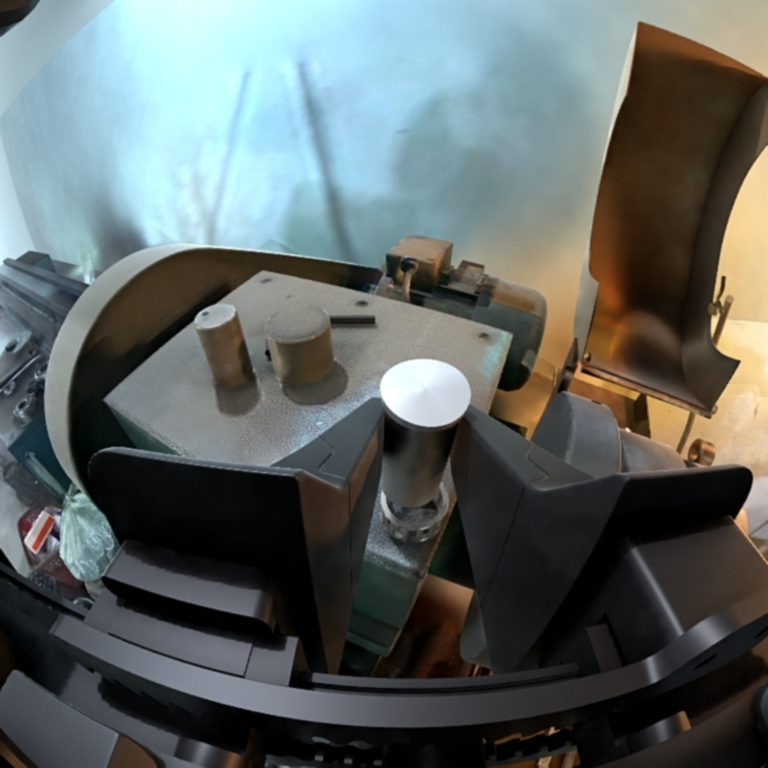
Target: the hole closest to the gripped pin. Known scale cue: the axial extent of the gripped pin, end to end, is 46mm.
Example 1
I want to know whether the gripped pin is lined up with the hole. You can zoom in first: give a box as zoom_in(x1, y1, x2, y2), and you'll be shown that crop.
zoom_in(300, 340, 530, 570)
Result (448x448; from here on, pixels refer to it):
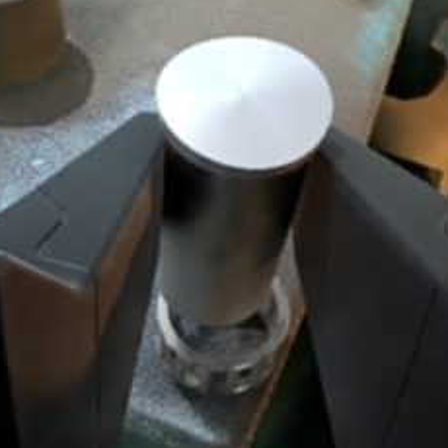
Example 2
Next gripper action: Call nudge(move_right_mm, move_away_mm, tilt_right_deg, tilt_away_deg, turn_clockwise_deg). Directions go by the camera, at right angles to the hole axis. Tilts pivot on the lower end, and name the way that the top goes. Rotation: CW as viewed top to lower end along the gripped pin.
nudge(2.5, -0.2, -1, 2, 0)
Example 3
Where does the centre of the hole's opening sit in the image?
(223, 308)
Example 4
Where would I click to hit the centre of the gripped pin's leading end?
(213, 275)
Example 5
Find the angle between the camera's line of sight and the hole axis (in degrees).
28 deg
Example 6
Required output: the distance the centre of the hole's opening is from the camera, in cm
13.5 cm
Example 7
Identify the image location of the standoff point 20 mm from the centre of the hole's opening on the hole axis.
(232, 249)
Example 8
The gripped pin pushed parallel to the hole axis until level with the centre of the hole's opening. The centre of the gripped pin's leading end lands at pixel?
(209, 305)
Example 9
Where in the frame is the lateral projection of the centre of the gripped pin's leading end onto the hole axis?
(228, 278)
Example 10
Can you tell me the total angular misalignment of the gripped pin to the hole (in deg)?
3 deg
